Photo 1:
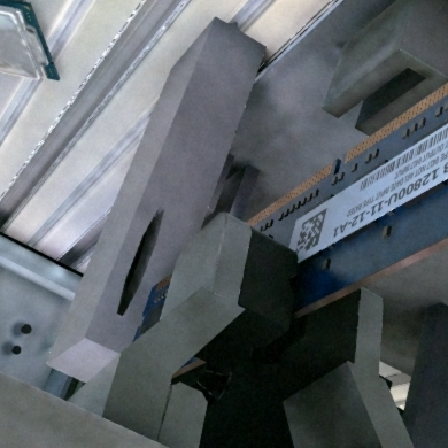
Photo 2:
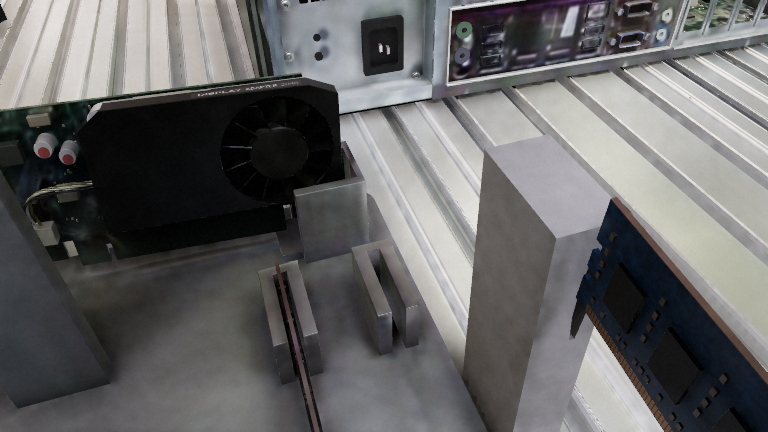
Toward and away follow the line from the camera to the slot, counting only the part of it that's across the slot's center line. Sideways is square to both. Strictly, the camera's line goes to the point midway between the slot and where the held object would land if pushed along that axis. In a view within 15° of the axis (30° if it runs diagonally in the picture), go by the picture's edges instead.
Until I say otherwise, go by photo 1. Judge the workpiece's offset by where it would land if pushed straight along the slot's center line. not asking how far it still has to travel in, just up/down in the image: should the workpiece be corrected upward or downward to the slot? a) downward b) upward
b
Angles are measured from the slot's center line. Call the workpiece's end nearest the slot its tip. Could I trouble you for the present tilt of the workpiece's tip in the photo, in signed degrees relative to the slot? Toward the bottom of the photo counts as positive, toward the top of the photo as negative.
+2.6°
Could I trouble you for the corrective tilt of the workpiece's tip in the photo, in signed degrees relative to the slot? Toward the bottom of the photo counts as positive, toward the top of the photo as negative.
-2.6°
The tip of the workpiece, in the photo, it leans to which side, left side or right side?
left
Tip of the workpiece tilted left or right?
Left
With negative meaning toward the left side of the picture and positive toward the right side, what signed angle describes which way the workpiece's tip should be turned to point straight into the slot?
+2.9°
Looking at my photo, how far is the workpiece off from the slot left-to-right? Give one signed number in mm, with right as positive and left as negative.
-2.5 mm
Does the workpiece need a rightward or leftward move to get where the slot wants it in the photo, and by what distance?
Rightward, 2.5 mm
